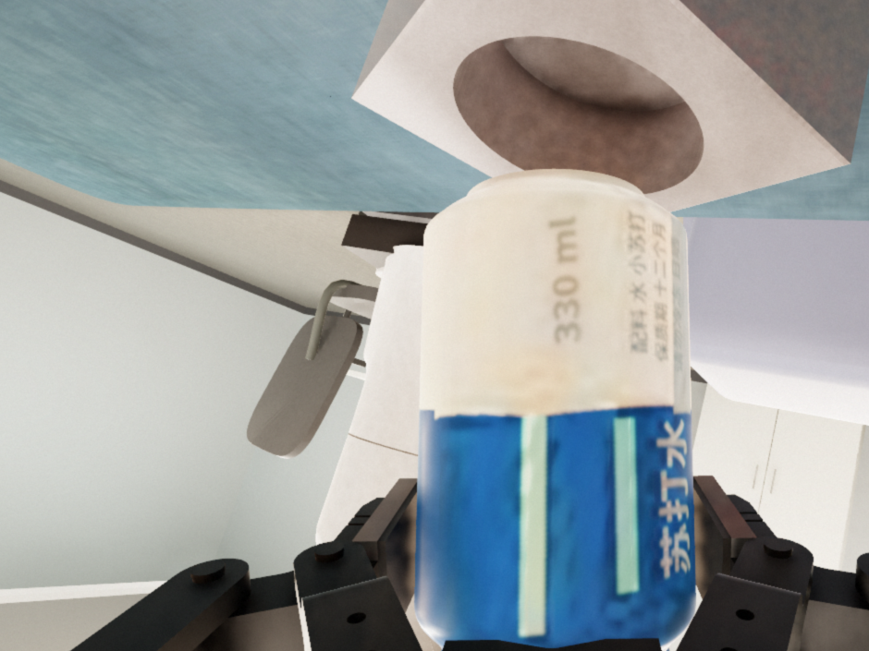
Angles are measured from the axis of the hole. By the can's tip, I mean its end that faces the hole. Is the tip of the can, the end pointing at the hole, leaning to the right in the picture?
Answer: No
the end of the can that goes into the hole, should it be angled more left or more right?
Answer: right
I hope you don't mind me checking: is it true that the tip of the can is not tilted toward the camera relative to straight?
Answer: No
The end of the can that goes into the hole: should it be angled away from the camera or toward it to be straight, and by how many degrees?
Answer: Away from the camera, 3°
